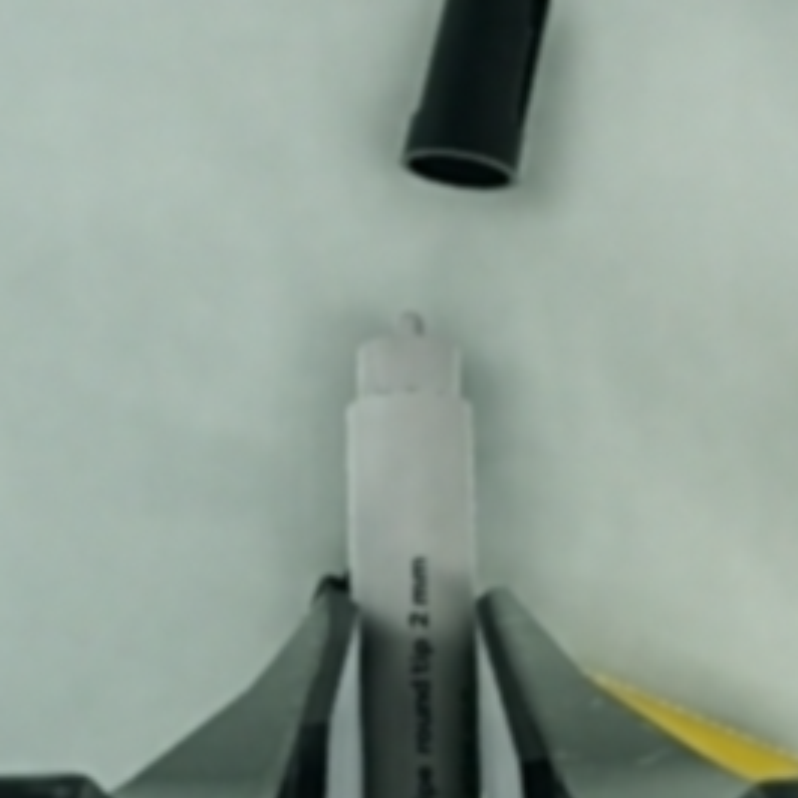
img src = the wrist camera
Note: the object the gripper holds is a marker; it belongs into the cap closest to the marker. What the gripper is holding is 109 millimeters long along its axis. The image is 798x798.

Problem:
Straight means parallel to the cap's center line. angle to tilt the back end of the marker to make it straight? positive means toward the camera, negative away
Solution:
-10°

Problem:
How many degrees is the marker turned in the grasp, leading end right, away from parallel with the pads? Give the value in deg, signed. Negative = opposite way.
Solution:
0

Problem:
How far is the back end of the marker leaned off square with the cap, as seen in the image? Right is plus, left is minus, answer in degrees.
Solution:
10°

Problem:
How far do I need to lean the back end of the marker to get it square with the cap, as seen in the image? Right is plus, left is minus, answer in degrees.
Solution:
-10°

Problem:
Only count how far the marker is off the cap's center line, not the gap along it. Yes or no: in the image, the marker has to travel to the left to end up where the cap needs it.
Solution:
No

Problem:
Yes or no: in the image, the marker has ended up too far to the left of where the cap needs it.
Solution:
Yes

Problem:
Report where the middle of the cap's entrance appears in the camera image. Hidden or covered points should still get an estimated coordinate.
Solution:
(459, 171)

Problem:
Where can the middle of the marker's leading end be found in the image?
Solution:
(409, 311)

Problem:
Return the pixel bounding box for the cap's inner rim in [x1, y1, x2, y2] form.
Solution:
[408, 153, 510, 188]

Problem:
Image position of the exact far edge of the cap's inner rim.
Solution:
(456, 186)

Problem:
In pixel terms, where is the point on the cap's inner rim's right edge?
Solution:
(511, 180)

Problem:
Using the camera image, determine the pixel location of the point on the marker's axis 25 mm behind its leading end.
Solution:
(413, 499)

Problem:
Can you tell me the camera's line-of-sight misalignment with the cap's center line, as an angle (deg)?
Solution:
73

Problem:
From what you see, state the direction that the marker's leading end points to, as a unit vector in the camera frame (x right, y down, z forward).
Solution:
[-0.03, -0.99, 0.11]

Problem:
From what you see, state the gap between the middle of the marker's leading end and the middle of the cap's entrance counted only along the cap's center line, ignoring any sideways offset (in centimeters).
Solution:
2.06

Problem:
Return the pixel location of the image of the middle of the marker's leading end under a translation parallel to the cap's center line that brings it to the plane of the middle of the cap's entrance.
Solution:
(435, 164)
